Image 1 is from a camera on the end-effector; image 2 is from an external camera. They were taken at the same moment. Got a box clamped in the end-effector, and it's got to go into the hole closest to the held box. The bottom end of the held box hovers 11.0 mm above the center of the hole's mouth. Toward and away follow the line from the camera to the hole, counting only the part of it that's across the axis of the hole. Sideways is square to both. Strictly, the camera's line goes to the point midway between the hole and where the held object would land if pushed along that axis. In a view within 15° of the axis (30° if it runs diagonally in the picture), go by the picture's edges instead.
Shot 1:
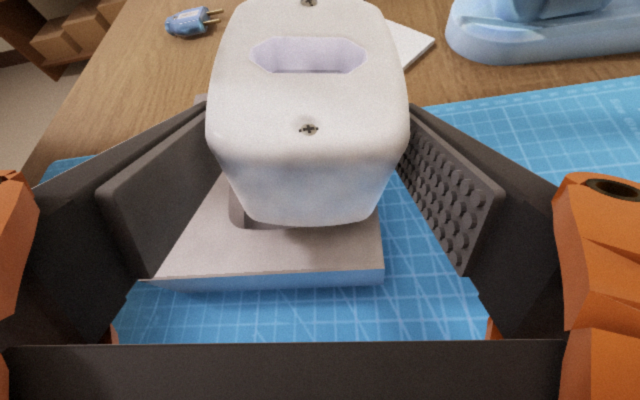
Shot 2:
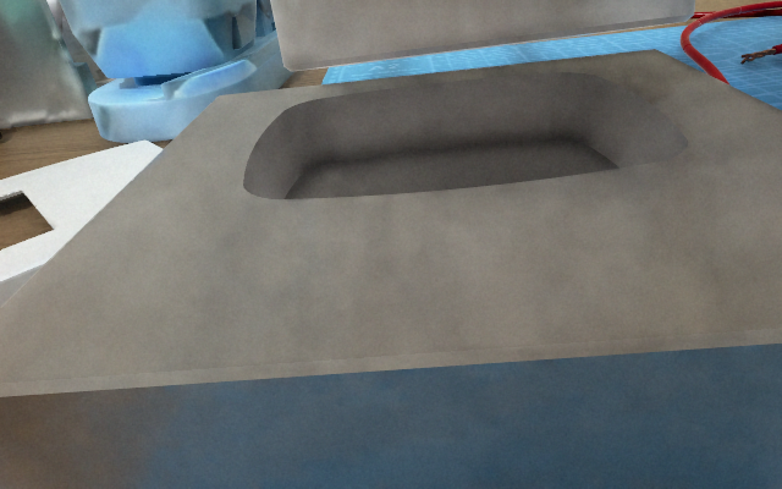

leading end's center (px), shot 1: (309, 150)
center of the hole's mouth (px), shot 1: (287, 156)
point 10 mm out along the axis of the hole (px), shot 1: (281, 144)
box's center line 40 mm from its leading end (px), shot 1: (309, 74)
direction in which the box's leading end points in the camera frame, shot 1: [-0.03, 0.49, 0.87]
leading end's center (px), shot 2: (470, 49)
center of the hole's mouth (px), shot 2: (448, 122)
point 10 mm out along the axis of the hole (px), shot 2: (445, 73)
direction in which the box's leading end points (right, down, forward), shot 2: [0.12, 0.94, 0.33]
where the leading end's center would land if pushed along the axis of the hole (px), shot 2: (471, 98)
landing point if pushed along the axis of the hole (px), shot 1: (314, 163)
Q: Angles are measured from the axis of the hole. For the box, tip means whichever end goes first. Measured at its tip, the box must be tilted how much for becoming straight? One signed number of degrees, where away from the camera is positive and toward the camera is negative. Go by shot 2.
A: +12°
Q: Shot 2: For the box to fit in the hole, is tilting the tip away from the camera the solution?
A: Yes
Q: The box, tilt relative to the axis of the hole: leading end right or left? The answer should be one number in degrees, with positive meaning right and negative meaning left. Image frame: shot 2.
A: 2
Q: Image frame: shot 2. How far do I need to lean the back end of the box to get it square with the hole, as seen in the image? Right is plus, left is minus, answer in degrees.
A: 2°
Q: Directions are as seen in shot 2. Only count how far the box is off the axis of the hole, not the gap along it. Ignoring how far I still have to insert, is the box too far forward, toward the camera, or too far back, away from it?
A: It's too far back.
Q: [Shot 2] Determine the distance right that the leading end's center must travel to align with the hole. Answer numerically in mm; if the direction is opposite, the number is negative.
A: -5.2
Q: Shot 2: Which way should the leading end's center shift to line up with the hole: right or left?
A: left
